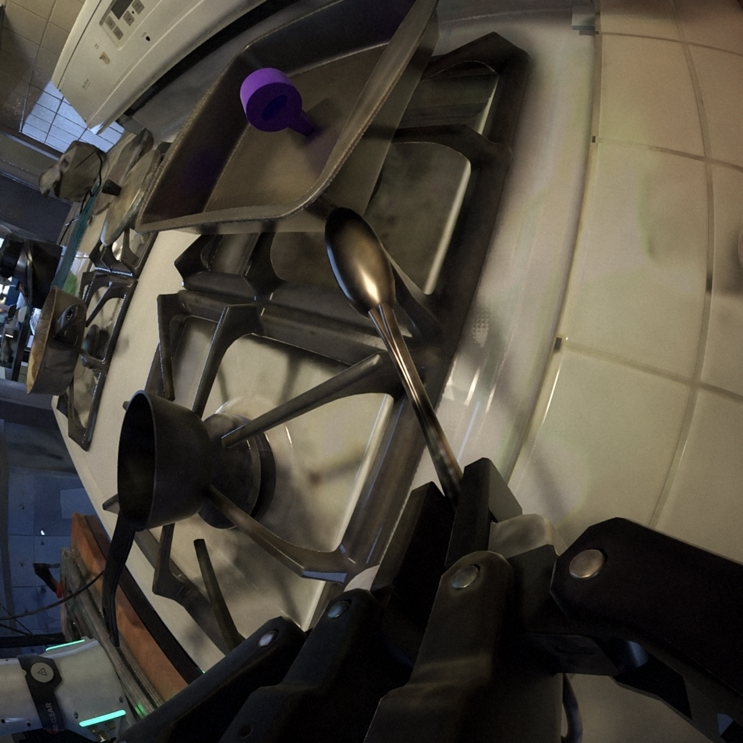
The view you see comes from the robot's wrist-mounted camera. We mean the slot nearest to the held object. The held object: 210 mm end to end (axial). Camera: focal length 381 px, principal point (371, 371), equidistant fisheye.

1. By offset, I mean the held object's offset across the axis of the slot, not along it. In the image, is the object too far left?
No
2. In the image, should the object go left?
Yes
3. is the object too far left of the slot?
no
